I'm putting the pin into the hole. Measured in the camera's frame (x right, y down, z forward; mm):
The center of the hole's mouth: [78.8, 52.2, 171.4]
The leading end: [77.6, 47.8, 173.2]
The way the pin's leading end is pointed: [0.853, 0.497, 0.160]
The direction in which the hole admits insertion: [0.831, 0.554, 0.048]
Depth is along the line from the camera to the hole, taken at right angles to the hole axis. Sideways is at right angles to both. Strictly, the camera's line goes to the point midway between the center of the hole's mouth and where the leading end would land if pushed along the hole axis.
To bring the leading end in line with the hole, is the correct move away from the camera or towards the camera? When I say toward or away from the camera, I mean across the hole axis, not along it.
Towards
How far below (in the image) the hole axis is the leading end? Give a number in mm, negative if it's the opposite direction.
-2.9
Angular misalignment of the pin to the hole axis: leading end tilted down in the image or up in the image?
Up
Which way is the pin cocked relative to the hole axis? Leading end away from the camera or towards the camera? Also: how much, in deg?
7° away
